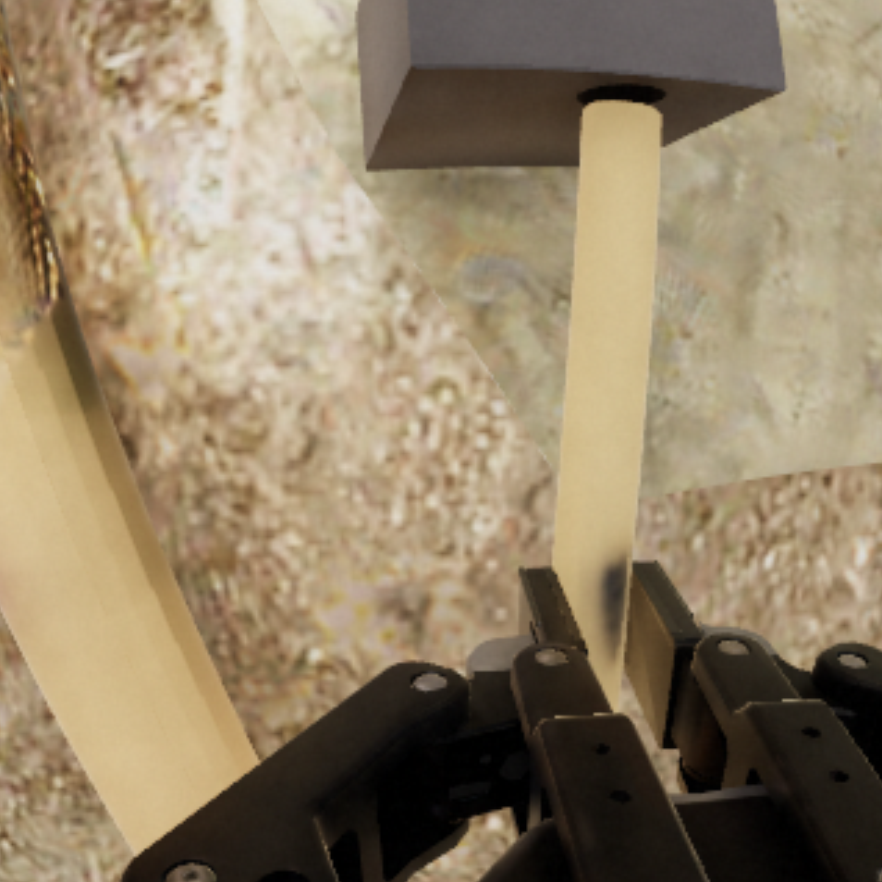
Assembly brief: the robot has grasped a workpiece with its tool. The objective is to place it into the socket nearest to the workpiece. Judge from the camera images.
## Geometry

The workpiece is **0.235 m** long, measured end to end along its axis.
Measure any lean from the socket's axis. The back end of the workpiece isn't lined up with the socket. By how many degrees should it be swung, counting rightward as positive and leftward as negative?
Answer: +4.7°
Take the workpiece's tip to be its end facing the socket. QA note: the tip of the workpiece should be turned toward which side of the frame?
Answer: Left
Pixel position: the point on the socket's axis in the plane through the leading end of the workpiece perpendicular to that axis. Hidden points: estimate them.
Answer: x=621, y=100
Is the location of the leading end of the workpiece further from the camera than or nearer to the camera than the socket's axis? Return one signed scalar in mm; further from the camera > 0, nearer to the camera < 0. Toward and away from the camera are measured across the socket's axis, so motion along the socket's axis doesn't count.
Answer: 3.7
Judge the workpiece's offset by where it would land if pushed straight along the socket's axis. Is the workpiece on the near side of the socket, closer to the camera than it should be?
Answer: No
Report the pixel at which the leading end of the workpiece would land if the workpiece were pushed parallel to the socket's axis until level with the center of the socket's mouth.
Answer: x=621, y=101
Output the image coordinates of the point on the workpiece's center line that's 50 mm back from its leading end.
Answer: x=617, y=377
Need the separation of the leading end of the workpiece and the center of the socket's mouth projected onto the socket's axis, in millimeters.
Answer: 0.8 mm
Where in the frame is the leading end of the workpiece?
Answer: x=621, y=106
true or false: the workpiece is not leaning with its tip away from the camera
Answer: true
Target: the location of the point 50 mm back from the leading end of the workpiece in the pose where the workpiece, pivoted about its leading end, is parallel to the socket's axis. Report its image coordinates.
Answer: x=639, y=380
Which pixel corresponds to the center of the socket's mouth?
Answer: x=621, y=96
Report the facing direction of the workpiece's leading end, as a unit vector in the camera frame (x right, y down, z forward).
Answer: [-0.01, -0.92, -0.39]
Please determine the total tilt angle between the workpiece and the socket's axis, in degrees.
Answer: 6.8 deg
